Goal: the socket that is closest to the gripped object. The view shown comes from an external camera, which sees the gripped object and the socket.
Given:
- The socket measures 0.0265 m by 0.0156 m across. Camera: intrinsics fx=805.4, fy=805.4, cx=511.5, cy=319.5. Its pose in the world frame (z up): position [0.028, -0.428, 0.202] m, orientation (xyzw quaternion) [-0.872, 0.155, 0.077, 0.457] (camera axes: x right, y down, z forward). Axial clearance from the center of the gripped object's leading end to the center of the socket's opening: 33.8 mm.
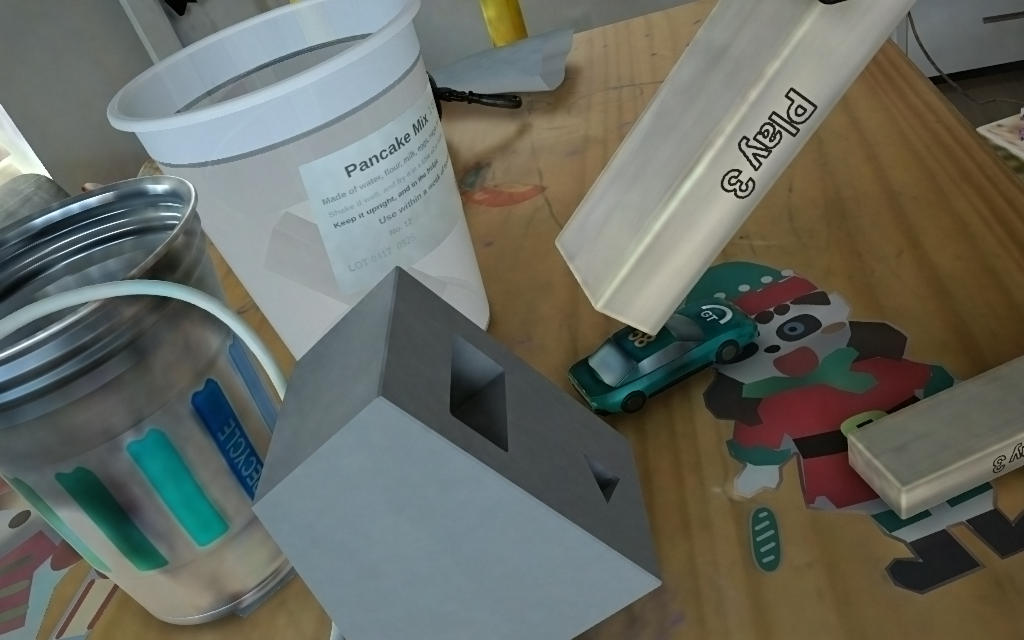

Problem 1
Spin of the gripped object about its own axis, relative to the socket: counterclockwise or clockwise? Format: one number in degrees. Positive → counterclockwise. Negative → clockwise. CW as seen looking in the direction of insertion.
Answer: 8
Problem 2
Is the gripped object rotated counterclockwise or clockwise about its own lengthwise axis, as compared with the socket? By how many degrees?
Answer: 8 deg counterclockwise
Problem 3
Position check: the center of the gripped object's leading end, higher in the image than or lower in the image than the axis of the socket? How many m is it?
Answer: 0.000 m
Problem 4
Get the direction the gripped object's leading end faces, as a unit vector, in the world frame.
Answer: [-0.76, -0.01, -0.65]
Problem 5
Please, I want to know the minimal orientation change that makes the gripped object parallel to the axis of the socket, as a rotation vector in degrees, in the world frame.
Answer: [6, 11, -7]
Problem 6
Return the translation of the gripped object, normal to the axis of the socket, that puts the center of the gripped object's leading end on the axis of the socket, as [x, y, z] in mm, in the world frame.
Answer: [0.0, -0.1, -0.1]
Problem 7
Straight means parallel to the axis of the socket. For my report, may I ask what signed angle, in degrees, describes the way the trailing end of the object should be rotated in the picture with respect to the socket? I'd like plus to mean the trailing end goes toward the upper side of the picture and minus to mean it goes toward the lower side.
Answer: -14°
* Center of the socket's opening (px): [479, 389]
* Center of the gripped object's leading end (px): [601, 288]
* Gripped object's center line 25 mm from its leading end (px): [681, 178]
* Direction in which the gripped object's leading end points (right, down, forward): [-0.53, 0.77, 0.36]
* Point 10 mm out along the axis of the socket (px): [513, 361]
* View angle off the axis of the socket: 62 deg
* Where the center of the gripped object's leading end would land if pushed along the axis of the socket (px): [478, 388]
